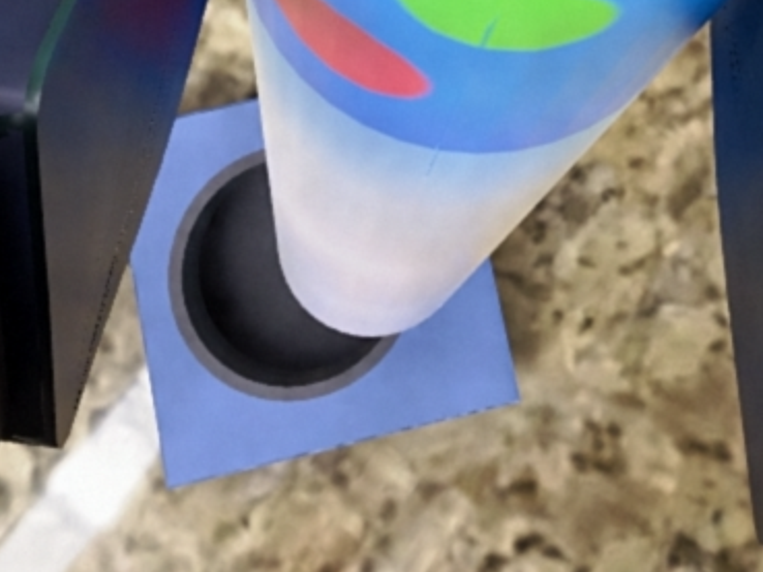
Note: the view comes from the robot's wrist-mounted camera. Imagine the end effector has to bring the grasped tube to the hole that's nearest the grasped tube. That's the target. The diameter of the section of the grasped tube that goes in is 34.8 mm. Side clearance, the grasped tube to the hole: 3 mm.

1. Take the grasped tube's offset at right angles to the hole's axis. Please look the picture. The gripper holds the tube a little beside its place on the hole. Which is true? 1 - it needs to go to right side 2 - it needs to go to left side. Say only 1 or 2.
2

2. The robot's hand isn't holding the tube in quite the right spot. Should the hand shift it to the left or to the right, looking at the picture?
It should shift it to the left.

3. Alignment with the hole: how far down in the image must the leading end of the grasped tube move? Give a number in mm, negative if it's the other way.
+6.0

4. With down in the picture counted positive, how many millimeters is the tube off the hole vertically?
-6.0 mm

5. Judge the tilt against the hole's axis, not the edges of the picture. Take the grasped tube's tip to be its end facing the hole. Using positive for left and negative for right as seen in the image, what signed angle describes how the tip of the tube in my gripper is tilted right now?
2°

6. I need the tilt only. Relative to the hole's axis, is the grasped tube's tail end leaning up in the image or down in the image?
up

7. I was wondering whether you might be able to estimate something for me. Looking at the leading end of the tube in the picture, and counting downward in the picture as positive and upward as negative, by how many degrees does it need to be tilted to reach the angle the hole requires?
-9°

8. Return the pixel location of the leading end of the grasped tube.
(373, 236)

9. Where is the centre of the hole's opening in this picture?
(293, 269)

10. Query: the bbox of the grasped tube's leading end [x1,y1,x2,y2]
[278, 141, 468, 337]

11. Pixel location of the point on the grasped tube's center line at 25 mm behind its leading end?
(377, 216)

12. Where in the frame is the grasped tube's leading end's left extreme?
(277, 236)

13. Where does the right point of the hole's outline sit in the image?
(405, 269)

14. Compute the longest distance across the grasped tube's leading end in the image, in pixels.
196 px

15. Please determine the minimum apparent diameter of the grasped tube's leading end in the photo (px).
188 px

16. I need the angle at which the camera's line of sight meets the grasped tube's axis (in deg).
7°

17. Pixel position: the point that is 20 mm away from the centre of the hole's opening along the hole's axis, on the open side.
(285, 276)

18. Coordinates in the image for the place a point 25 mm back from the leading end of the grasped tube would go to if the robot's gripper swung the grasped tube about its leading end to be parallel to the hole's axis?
(371, 242)

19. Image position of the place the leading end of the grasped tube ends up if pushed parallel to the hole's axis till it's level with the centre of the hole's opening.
(374, 235)
